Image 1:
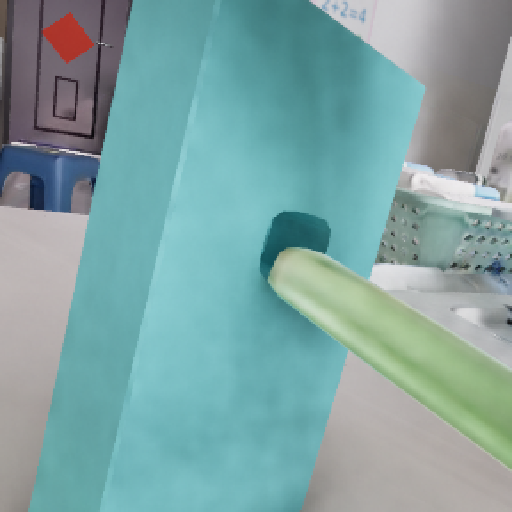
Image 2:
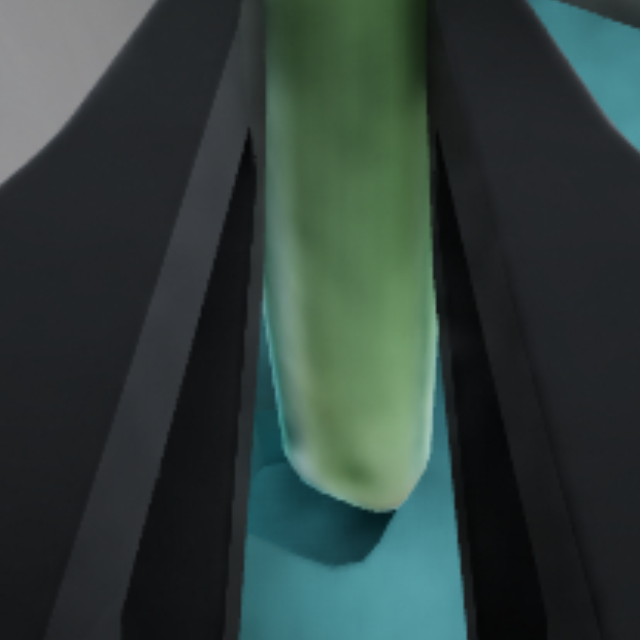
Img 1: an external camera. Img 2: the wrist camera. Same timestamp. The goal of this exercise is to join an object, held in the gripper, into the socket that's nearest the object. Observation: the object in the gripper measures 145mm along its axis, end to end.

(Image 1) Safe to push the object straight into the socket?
No. Swing the object's rear end 10.1° toward the top of the picture and 7.3° to the near side, pivoting on its leading end. Shift the object 3.6 mm toward the top of the picture and 4.2 mm to the far side. Then push it straight in.
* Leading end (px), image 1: [289, 265]
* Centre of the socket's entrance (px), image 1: [297, 248]
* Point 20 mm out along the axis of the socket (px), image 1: [375, 278]
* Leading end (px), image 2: [358, 472]
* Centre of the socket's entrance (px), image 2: [306, 486]
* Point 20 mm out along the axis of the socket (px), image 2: [295, 423]
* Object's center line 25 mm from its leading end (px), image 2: [352, 337]
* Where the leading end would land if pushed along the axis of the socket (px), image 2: [359, 482]
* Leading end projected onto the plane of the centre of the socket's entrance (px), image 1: [277, 260]
